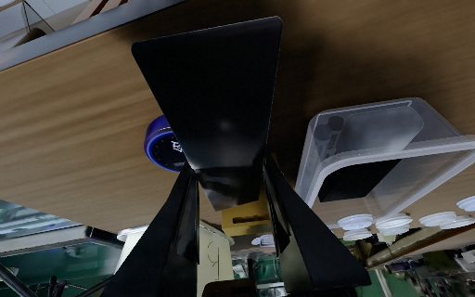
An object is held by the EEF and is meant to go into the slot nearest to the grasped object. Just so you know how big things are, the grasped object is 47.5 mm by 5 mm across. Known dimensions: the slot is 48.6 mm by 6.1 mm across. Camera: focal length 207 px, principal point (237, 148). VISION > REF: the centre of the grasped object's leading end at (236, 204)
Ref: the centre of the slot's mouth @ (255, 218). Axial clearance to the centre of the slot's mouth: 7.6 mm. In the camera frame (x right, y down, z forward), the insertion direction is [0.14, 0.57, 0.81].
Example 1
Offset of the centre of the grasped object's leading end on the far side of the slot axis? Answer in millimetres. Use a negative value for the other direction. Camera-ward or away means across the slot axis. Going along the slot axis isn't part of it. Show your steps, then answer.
Leading end at (236, 204), slot at (255, 218)
Gap along the axis ≈ 7.6 mm
Pushed straight in, it lands at (237, 206)
Its miss has a component of 16.6 px away from the camera
Scale that way ≈ 0.95 px/mm
Offset = 16.6 / 0.95 = 17.5 mm
So: 17.5
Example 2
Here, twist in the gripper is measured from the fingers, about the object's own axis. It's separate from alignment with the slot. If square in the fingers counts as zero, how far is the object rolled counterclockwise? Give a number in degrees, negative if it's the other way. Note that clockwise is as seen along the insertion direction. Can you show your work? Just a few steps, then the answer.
Across its leading end, its midline runs from (214, 210) to (258, 198)
Square in the fingers, that would run from (213, 206) to (259, 202)
So it's rolled about 10° counterclockwise
So: 10
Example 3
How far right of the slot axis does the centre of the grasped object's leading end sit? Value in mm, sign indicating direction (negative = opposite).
-14.7
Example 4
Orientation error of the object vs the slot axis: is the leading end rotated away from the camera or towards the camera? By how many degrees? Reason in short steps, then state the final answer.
If it were straight, the object would be seen about 22° from end-on
It's seen about 17° from end-on
Its back end leans 22 - 17 = 5° towards the camera, so its leading end points away from the camera
So: Away, 5°
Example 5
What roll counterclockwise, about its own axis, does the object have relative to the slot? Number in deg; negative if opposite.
10
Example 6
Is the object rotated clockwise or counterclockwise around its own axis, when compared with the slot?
Counterclockwise
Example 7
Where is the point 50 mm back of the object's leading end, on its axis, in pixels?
(233, 186)
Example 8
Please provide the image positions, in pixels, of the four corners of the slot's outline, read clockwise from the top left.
(232, 217), (279, 212), (280, 218), (232, 223)
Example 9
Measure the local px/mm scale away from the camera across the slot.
1.0
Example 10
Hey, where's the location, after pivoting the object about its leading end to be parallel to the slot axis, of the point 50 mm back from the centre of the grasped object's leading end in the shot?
(228, 182)
